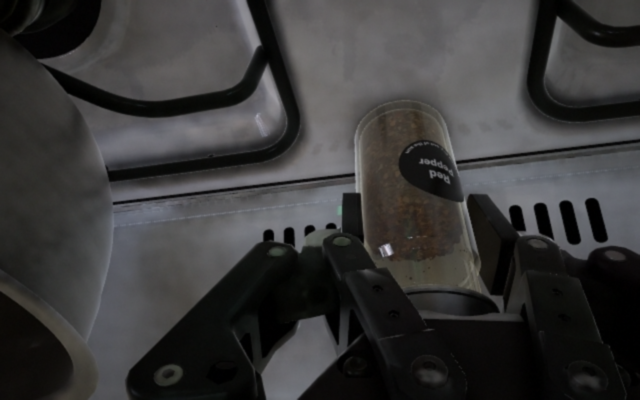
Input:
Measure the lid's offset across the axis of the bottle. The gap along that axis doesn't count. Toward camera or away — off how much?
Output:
1.8 mm toward the camera.
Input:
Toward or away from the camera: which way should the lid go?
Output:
Away from the camera
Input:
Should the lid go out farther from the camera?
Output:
Yes
